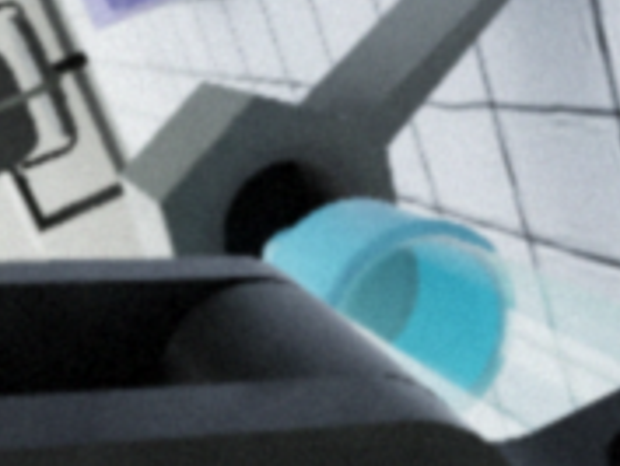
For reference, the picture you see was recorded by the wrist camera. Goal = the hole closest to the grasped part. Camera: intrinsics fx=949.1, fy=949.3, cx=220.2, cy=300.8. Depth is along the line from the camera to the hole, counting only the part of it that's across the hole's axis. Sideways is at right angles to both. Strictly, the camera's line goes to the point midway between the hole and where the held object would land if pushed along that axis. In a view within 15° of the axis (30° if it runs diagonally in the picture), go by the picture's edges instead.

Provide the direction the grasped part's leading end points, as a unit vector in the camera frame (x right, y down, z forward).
[-0.33, -0.27, 0.90]
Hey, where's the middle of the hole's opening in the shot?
(290, 230)
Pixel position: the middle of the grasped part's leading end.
(289, 257)
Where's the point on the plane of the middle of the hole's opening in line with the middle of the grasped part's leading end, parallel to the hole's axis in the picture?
(281, 252)
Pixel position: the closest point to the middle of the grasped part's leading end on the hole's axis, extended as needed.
(298, 235)
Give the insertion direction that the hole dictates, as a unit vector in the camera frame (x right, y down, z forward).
[-0.31, -0.28, 0.91]
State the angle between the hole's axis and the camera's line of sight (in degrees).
25.7
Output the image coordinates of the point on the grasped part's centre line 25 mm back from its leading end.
(348, 292)
